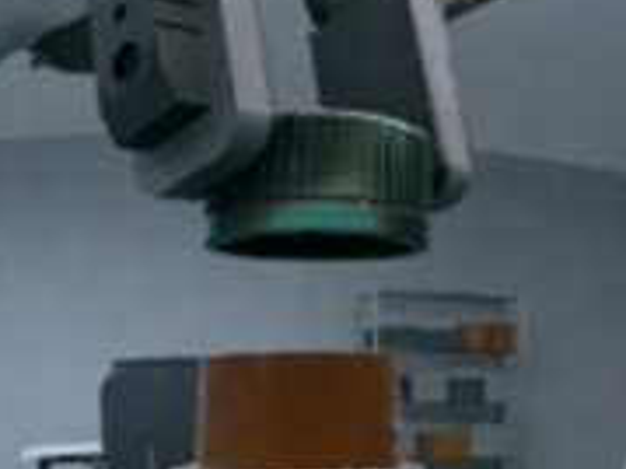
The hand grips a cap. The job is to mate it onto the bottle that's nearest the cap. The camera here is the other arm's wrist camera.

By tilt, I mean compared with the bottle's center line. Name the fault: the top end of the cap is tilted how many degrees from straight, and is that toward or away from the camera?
2 degrees toward the camera

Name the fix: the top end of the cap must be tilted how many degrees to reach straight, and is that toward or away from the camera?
2 degrees away from the camera

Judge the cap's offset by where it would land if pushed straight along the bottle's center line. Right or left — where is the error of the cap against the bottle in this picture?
Right
